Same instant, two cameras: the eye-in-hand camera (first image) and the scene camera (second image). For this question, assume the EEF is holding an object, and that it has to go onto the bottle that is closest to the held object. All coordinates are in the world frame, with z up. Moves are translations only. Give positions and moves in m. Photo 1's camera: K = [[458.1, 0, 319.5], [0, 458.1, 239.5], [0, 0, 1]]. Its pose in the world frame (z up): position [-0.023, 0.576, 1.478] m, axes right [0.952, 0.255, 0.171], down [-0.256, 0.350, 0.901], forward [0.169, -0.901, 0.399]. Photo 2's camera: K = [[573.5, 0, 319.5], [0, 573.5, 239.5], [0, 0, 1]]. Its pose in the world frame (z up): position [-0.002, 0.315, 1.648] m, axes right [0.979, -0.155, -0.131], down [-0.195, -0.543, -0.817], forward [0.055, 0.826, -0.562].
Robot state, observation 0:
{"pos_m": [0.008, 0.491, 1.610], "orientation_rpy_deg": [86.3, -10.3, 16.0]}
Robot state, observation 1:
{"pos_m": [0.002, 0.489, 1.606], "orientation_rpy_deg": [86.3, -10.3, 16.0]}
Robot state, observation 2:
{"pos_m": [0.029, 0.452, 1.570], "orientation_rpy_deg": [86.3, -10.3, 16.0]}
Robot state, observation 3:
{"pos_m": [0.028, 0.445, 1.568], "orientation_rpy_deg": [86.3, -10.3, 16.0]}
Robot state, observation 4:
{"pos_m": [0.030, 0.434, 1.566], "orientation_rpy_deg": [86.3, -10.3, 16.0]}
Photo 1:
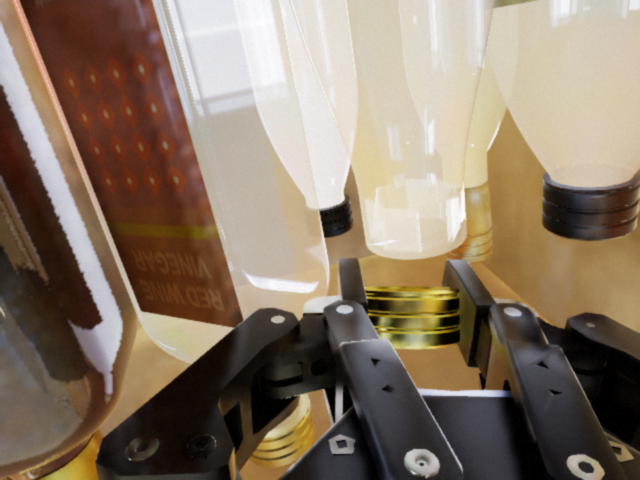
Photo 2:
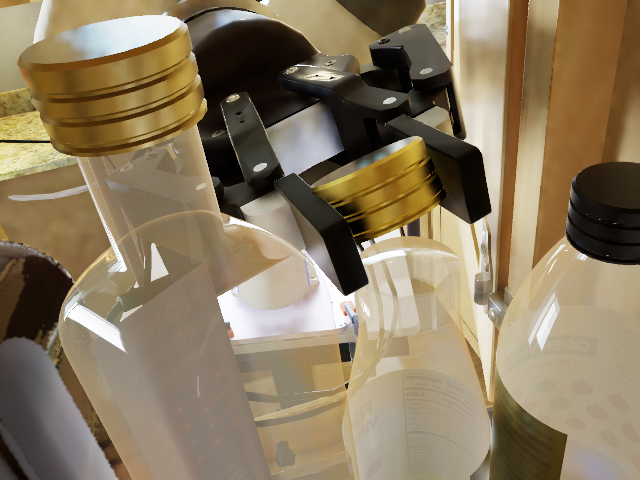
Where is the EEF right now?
[0.030, 0.434, 1.566]
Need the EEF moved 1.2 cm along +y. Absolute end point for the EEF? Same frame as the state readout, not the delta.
[0.030, 0.446, 1.566]
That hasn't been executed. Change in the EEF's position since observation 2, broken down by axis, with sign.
[0.001, -0.018, -0.004]
